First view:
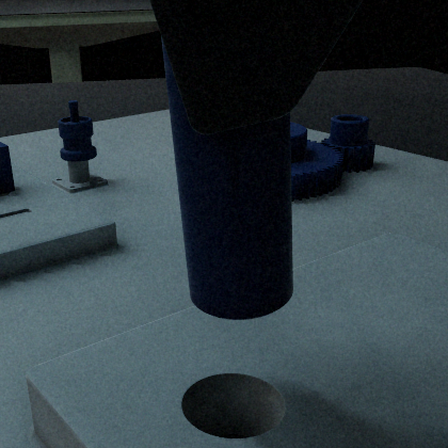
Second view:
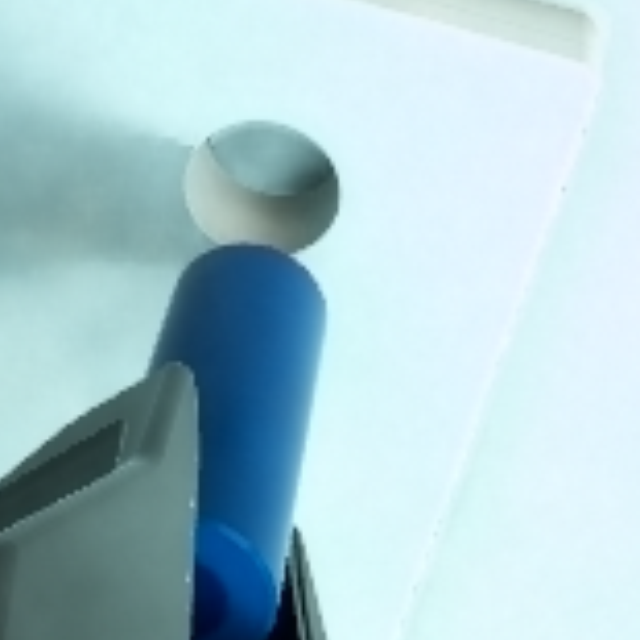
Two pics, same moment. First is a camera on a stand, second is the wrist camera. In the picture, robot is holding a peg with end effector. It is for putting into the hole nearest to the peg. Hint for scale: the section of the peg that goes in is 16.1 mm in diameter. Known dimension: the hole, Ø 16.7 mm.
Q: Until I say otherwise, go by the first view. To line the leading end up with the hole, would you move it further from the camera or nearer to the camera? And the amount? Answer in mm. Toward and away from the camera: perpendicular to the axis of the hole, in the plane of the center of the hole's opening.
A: 3 mm nearer

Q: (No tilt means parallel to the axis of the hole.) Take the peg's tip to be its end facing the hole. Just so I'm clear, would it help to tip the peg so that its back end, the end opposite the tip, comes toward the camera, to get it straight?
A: No

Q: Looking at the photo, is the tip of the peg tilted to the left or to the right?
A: To the right.
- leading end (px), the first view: (241, 292)
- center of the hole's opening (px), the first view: (233, 402)
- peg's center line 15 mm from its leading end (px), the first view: (235, 205)
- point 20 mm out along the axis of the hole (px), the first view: (234, 295)
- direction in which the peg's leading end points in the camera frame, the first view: [0.10, 0.87, 0.48]
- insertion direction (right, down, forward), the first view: [0.02, 0.91, 0.42]
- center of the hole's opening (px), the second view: (262, 191)
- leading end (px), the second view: (249, 312)
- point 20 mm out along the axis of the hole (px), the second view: (237, 290)
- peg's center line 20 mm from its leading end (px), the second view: (223, 412)
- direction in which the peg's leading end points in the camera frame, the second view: [0.11, -0.45, 0.89]
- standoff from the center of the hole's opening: 19 mm
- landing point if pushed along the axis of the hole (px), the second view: (272, 217)
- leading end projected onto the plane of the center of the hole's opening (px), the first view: (239, 390)
